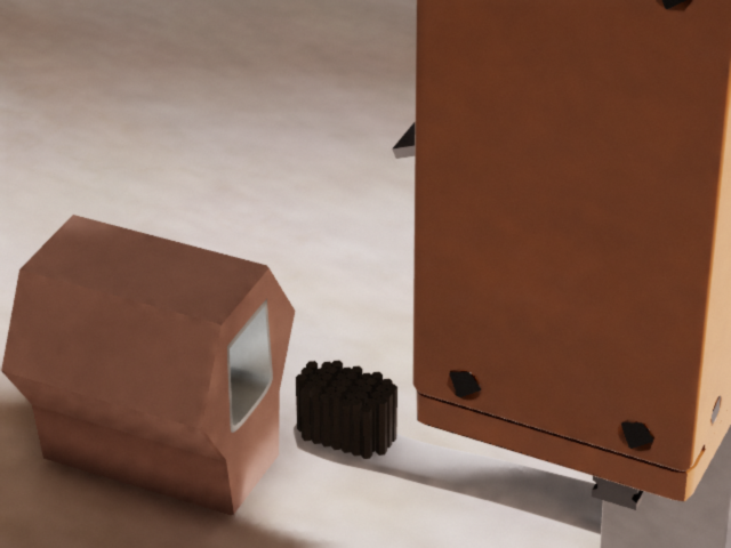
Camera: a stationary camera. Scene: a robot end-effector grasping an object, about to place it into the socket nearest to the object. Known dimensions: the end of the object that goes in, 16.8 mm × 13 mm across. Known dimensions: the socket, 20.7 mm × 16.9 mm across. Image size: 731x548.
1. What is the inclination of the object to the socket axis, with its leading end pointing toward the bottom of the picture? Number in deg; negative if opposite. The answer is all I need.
-1
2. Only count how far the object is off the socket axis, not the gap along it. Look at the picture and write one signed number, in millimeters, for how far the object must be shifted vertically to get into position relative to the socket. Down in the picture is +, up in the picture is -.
-3.7 mm
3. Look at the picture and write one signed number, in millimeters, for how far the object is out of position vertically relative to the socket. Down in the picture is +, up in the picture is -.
+3.7 mm
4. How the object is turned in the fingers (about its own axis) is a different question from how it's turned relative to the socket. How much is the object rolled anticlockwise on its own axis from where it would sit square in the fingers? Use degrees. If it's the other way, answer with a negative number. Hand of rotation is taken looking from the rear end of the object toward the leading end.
-2
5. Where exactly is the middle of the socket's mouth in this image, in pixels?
(249, 367)
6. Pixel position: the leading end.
(297, 400)
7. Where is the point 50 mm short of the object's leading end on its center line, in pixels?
(528, 468)
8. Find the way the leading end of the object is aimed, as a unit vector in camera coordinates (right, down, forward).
[-0.90, -0.25, 0.35]
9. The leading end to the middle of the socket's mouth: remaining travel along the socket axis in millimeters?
12.0 mm
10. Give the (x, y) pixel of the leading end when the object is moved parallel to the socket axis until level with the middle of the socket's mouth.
(243, 385)
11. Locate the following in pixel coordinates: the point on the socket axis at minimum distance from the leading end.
(303, 382)
